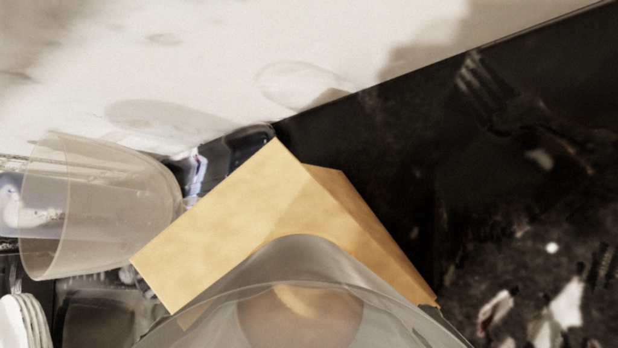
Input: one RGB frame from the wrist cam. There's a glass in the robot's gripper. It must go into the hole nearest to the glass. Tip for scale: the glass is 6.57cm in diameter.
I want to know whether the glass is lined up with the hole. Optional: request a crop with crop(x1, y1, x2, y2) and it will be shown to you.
crop(130, 88, 390, 348)
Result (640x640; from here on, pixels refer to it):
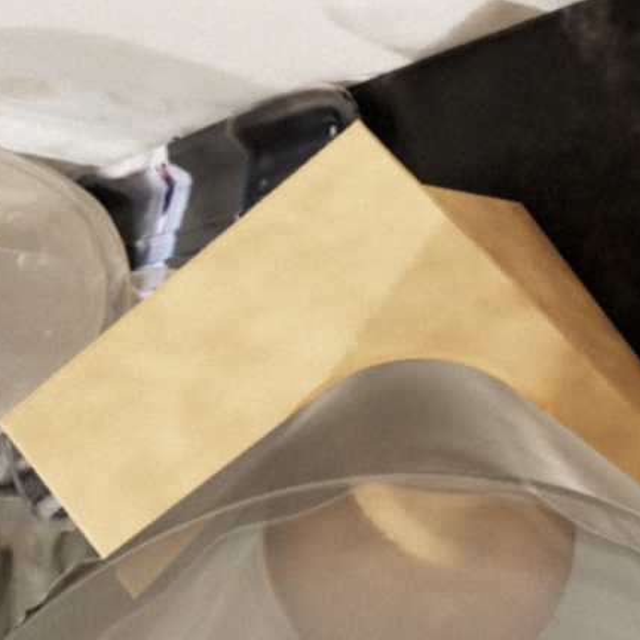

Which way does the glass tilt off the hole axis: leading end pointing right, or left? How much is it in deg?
1° left

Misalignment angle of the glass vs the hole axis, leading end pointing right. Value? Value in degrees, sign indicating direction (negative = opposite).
-1

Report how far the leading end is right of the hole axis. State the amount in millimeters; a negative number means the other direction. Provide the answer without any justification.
-0.4

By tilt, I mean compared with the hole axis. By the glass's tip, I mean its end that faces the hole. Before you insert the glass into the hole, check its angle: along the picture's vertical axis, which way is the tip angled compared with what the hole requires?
Up

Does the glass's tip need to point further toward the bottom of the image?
Yes

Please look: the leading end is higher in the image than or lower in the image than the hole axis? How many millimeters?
0.1 mm higher

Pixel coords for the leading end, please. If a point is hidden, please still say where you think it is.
x=419, y=527

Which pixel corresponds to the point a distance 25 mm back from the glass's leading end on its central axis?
x=419, y=557

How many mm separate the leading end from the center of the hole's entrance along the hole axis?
Hard to tell when looking along the axis: probably 0 to 14 mm. A side view would settle it.

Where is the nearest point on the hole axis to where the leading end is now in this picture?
x=421, y=527

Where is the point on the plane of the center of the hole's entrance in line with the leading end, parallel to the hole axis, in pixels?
x=420, y=526

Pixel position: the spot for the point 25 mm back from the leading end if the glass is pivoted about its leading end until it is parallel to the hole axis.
x=417, y=532
